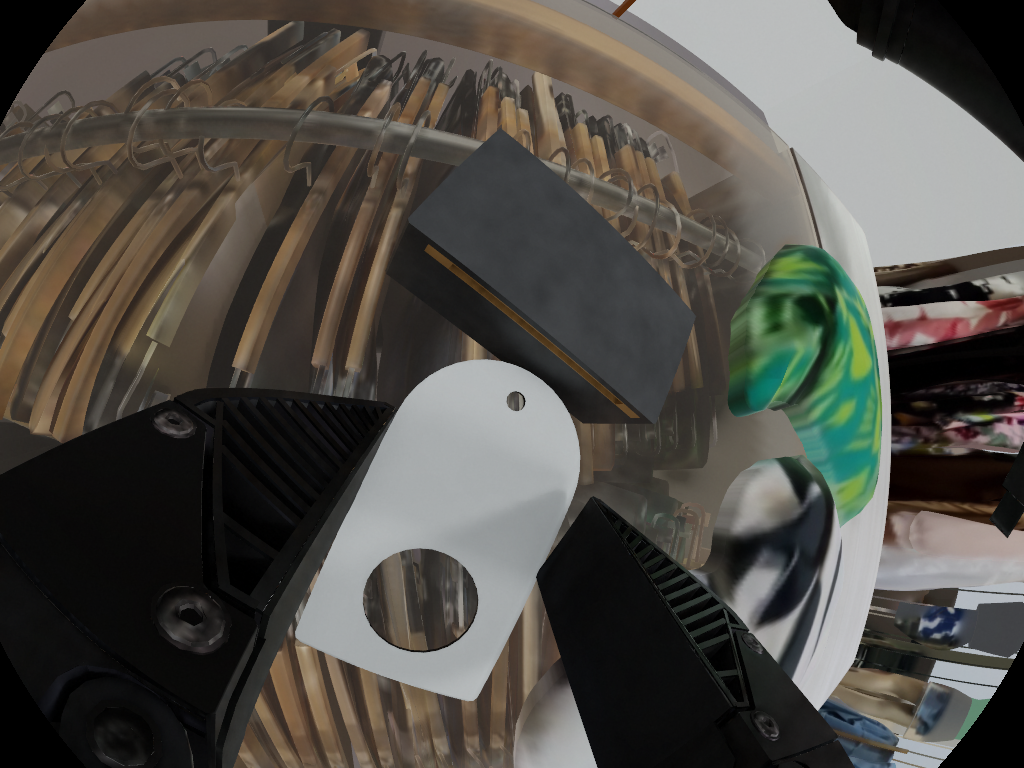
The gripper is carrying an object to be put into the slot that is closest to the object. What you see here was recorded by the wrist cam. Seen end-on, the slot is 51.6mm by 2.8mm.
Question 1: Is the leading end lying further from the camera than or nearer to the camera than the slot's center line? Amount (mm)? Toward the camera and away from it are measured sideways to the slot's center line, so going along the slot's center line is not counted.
further, 17.9 mm
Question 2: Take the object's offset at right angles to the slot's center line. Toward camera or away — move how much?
17.9 mm toward the camera.
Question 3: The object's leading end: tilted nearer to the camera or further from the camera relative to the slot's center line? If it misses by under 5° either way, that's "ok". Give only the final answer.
ok
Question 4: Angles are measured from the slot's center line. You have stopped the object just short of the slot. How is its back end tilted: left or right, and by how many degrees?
Right, 5°
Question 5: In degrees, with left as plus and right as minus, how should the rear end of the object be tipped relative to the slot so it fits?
+5°
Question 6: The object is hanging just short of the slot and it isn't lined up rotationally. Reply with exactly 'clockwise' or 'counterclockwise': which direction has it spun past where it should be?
counterclockwise
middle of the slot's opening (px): (543, 340)
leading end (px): (528, 372)
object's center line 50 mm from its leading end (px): (445, 550)
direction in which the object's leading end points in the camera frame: [0.41, -0.86, 0.30]
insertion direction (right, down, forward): [0.49, -0.82, 0.31]
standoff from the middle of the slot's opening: 1.6 mm
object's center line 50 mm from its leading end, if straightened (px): (429, 542)
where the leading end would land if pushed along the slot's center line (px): (531, 367)
